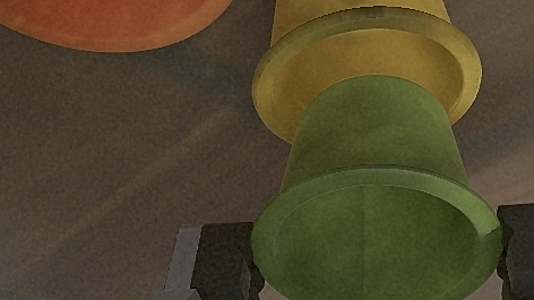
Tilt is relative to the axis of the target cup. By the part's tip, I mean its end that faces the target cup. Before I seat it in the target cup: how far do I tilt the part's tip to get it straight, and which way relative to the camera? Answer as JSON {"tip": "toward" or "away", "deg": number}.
{"tip": "toward", "deg": 14}
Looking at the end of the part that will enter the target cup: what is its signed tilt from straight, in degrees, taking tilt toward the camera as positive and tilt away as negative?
-14°
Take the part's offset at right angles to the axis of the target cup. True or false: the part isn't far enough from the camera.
False
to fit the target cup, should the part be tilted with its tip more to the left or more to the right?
left
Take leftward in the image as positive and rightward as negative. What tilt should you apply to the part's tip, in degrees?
4°
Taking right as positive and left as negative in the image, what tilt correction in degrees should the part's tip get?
-4°
